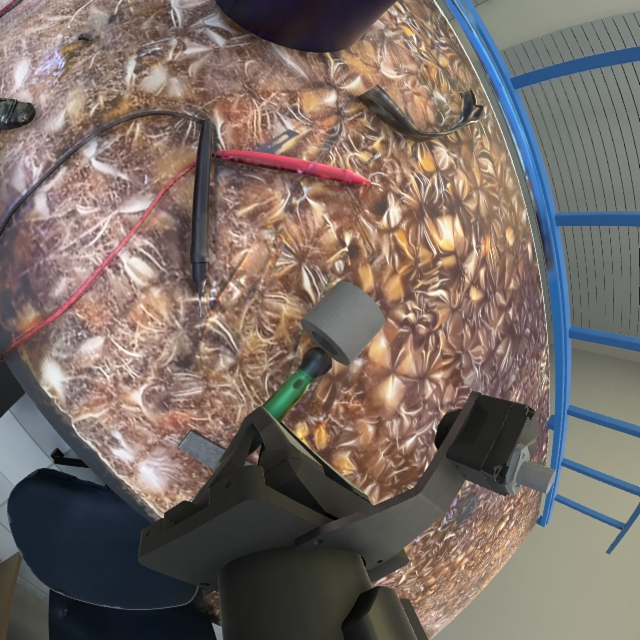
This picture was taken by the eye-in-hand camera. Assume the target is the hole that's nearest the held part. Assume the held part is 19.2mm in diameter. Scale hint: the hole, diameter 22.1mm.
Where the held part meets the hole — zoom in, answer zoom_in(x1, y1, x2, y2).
zoom_in(240, 290, 380, 430)
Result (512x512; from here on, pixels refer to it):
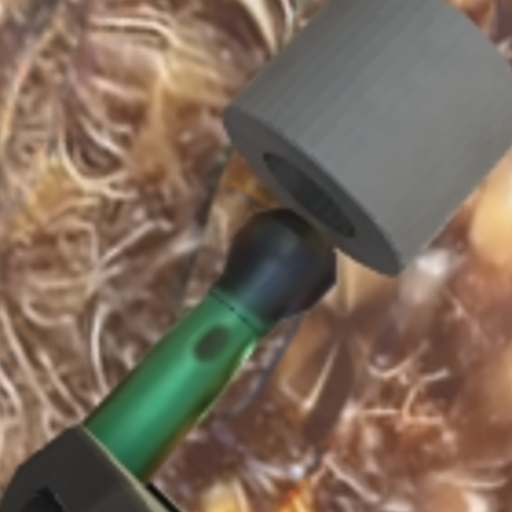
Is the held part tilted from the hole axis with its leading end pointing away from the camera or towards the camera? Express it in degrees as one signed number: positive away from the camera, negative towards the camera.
1
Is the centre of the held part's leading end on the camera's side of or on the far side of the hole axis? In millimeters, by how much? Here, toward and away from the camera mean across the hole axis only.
Hard to tell from this view: probably between 11.0 mm to the camera's side and 2.0 mm to the far side. I'd look again from closer, or from another side.
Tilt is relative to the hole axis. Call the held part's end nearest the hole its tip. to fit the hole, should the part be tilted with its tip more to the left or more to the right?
right
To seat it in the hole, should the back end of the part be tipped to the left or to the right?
left
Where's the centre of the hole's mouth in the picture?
(308, 195)
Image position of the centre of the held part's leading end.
(307, 232)
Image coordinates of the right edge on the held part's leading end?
(342, 261)
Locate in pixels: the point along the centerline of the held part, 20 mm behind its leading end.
(233, 317)
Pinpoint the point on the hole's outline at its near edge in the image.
(318, 184)
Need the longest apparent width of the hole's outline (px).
125
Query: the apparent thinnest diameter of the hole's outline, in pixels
27
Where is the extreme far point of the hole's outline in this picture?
(300, 205)
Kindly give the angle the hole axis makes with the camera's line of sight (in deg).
78
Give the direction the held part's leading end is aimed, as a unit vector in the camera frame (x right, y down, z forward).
[0.64, -0.71, 0.28]
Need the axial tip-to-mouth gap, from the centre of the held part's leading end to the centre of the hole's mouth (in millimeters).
5.6
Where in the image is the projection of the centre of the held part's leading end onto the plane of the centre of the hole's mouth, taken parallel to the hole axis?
(329, 208)
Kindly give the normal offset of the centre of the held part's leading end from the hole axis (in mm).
5.3
